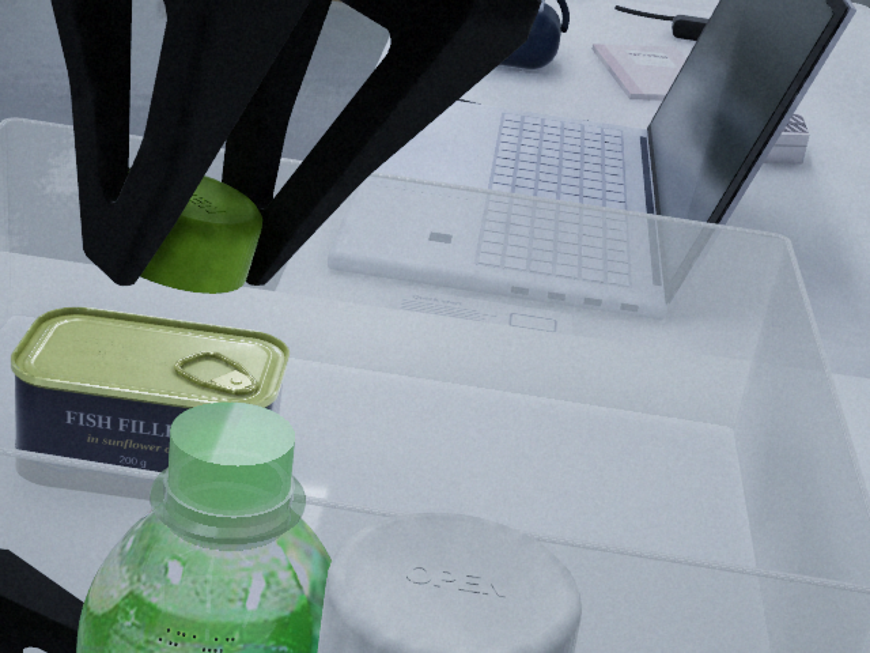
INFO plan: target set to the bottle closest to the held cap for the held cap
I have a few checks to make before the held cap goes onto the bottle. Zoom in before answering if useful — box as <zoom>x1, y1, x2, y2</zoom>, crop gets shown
<zoom>0, 100, 420, 520</zoom>
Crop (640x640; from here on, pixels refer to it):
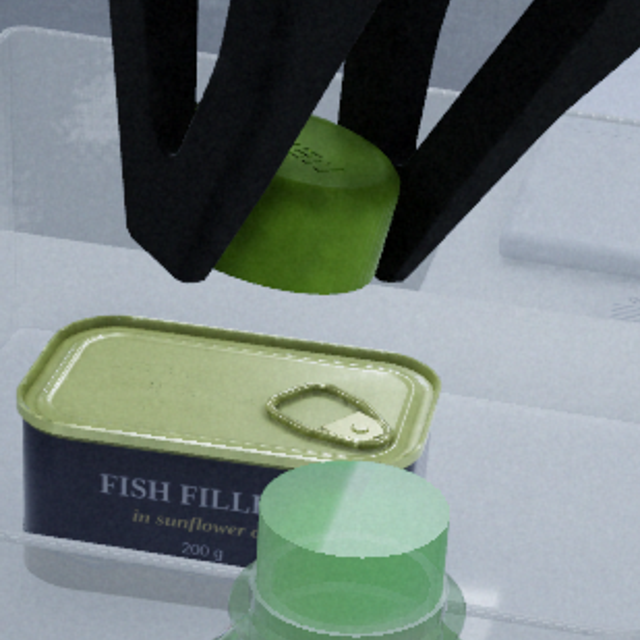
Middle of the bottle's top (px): (355, 506)
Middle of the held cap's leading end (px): (263, 239)
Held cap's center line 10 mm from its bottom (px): (284, 169)
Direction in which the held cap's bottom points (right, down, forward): [-0.33, 0.87, 0.36]
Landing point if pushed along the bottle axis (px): (249, 479)
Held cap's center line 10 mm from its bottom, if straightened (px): (266, 167)
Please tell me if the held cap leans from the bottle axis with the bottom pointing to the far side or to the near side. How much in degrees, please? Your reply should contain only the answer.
Near side, 1.7°
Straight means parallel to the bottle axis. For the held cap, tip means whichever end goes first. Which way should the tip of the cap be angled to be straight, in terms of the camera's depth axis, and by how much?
Away from the camera, 1.7°
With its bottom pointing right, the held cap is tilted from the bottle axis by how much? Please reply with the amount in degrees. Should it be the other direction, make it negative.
-12.7
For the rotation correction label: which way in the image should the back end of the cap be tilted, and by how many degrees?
Left, 12.7°
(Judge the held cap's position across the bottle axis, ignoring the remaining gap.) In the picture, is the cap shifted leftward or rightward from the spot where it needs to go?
It's shifted leftward.
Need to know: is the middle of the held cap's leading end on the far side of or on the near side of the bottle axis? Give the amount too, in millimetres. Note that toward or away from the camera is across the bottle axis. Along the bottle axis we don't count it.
Far side, 6 mm
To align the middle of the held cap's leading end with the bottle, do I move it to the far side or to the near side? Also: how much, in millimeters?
Near side, 6 mm
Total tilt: 12.8°
